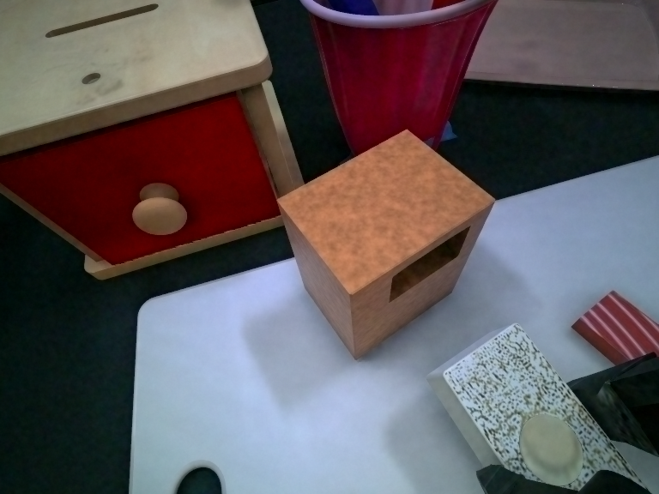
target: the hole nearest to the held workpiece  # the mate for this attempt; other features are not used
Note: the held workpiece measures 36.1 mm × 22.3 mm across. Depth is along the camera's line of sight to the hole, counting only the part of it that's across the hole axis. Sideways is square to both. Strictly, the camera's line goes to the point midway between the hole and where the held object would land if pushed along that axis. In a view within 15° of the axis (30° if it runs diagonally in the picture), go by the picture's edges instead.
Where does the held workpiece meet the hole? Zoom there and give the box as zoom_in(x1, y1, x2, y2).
zoom_in(279, 114, 659, 494)
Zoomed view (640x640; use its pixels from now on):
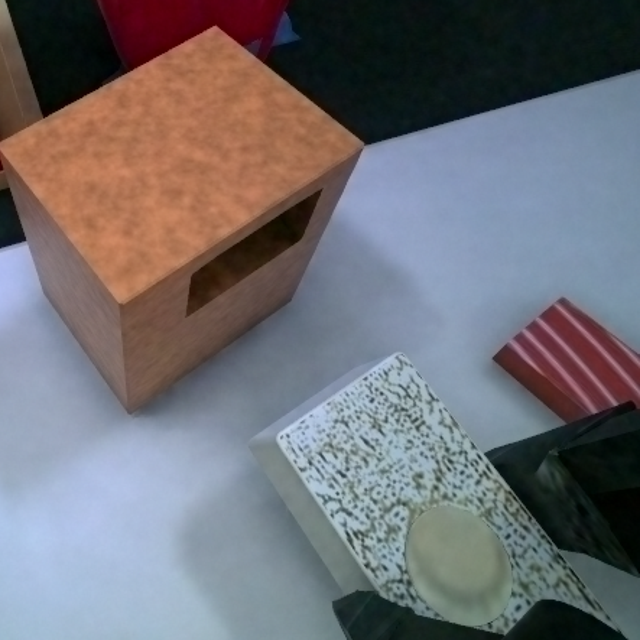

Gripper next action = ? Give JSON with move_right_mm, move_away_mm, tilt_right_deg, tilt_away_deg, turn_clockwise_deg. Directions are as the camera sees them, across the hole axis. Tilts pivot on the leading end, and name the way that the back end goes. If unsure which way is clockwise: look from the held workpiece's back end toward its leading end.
{"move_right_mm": 10.9, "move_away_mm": -16.6, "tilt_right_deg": 7, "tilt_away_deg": -9, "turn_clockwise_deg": -1}

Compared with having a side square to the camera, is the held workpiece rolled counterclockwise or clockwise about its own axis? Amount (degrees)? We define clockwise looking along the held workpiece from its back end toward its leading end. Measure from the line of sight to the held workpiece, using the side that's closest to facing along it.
clockwise, 23°

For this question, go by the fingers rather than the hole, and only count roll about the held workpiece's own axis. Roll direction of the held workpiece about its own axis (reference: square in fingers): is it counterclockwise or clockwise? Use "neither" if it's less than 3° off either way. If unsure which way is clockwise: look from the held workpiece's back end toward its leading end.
counterclockwise

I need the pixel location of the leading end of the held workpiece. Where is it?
[319, 397]

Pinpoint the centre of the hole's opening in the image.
[252, 254]

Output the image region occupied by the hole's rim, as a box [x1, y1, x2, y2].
[185, 185, 324, 318]

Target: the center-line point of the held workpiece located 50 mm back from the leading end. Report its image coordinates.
[476, 615]

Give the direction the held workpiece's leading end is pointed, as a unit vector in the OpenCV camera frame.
[-0.51, -0.80, 0.32]

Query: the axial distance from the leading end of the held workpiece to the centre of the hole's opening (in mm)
31 mm

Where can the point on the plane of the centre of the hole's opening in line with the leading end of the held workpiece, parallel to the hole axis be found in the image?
[231, 298]

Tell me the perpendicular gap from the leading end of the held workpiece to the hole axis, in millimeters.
20 mm
